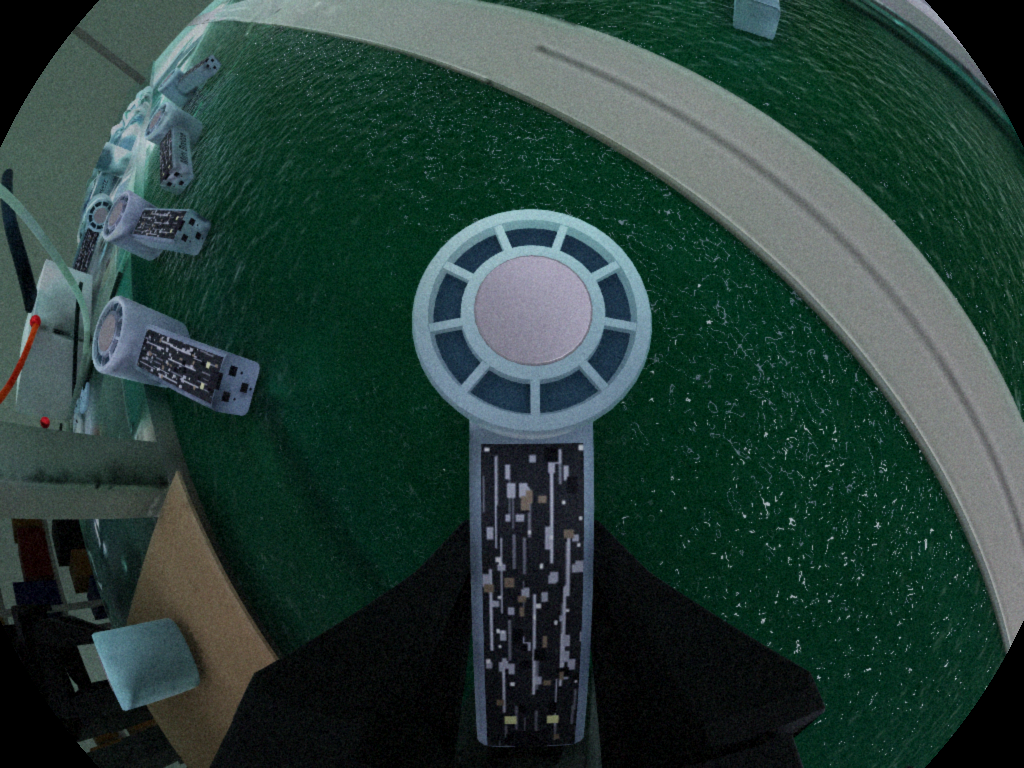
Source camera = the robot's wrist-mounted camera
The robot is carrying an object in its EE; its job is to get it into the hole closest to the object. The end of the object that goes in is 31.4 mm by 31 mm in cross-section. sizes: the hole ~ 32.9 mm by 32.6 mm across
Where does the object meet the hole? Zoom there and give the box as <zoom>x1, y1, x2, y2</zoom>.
<zoom>320, 228, 860, 768</zoom>
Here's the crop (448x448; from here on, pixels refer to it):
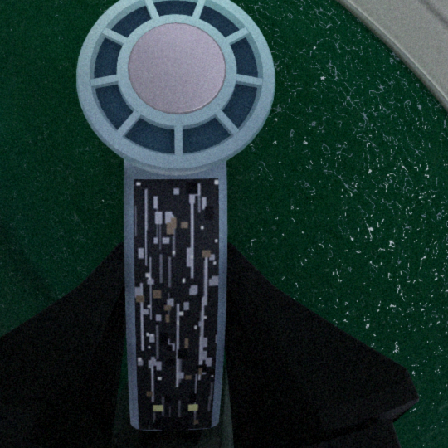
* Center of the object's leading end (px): (174, 406)
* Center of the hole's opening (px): (161, 424)
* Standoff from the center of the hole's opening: 7 mm
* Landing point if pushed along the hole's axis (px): (177, 419)
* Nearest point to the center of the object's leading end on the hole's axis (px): (157, 411)

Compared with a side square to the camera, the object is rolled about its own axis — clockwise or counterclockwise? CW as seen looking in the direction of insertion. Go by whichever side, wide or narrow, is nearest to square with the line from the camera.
Counterclockwise

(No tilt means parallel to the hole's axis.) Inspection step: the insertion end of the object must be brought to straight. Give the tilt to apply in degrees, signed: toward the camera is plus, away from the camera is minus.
4°

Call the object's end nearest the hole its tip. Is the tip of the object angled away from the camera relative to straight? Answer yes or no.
yes

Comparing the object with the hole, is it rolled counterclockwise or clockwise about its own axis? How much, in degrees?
Counterclockwise, 11°

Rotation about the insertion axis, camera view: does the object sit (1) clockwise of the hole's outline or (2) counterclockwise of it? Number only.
2

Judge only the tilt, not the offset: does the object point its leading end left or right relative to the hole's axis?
Left

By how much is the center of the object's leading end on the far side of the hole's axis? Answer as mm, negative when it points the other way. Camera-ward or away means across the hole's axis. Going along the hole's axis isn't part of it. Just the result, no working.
1
